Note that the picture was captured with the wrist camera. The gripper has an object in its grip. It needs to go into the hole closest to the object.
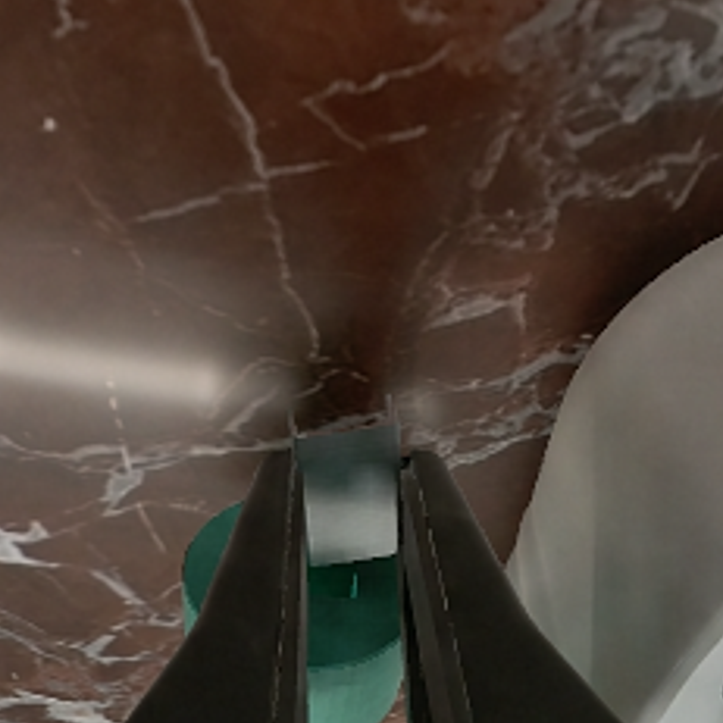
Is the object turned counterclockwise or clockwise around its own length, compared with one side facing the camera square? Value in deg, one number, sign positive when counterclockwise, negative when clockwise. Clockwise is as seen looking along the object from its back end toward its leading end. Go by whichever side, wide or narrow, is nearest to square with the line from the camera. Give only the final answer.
7.5
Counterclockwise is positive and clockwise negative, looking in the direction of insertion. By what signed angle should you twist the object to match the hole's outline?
-13.2°
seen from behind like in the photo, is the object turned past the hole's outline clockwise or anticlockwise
anticlockwise
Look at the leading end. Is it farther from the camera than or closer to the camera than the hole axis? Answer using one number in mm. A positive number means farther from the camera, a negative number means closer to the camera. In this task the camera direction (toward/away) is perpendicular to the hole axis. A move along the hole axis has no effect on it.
1
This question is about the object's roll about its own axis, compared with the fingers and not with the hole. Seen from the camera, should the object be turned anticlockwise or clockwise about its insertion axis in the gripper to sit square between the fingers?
Clockwise
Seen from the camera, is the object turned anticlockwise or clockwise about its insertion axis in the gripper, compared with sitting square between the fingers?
Anticlockwise
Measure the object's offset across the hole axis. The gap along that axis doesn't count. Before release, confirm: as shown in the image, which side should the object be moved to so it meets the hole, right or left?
Left
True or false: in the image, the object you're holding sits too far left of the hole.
False
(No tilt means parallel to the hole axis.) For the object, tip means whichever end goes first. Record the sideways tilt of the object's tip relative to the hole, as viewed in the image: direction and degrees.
Right, 8.6°
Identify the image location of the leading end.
(351, 544)
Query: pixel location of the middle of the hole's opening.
(304, 571)
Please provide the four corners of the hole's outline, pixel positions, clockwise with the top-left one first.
(256, 544), (358, 557), (355, 598), (247, 585)
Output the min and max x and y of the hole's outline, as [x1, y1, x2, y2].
[247, 544, 358, 598]
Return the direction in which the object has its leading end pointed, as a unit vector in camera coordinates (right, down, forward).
[0.04, 0.94, 0.35]
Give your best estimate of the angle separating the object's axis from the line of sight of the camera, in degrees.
43.2 deg
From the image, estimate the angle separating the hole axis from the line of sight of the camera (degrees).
41.3 deg
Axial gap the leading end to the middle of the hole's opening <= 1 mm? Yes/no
no
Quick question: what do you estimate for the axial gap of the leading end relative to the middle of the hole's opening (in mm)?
6 mm
